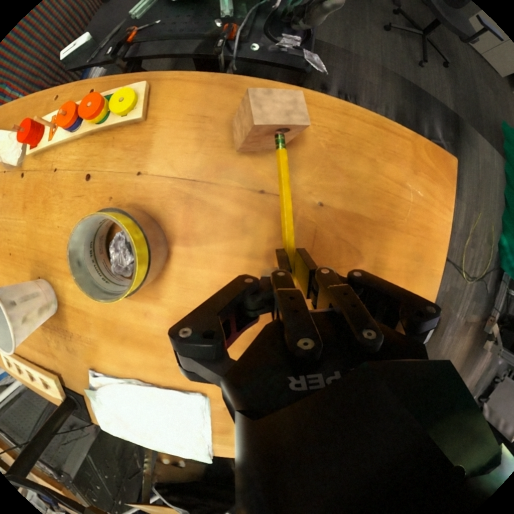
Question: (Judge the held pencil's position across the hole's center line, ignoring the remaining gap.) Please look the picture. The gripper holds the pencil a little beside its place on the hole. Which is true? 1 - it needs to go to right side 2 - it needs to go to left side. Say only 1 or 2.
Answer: 1
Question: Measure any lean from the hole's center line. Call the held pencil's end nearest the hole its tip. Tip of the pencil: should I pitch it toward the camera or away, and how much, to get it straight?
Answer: Toward, 13°
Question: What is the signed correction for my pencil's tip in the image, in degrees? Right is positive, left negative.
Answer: -4°
